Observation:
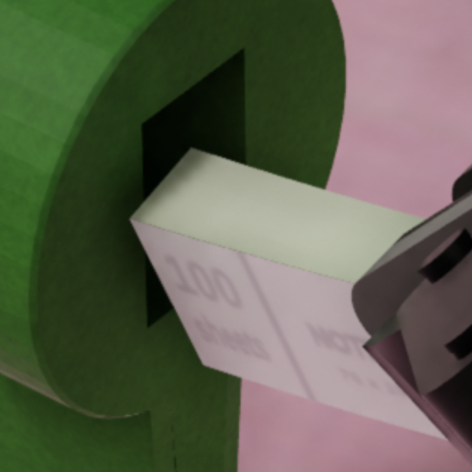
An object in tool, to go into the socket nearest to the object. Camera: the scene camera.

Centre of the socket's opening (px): [195, 188]
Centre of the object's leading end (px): [197, 257]
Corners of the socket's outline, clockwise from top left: [141, 124], [244, 47], [247, 250], [147, 328]
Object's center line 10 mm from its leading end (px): [277, 278]
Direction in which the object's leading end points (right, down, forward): [-0.70, -0.17, 0.69]
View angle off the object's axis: 49 degrees

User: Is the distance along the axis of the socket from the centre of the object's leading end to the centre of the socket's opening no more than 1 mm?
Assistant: No
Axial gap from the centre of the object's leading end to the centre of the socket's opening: 5 mm
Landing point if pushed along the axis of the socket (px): [153, 236]
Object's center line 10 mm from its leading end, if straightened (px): [282, 298]

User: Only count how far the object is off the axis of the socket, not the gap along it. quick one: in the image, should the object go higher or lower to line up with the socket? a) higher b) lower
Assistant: a

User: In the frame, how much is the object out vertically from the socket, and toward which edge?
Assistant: 6 mm, toward the bottom edge

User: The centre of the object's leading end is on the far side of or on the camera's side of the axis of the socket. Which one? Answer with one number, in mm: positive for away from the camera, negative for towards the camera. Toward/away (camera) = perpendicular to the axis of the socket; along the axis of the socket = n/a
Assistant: -3

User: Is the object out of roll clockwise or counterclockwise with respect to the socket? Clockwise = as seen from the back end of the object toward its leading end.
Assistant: Counterclockwise

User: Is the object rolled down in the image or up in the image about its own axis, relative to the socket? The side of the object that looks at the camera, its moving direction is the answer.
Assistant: Down

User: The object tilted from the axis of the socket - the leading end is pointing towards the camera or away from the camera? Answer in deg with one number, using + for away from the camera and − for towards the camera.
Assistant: +11

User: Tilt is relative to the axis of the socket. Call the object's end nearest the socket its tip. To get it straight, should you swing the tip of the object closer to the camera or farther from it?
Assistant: closer
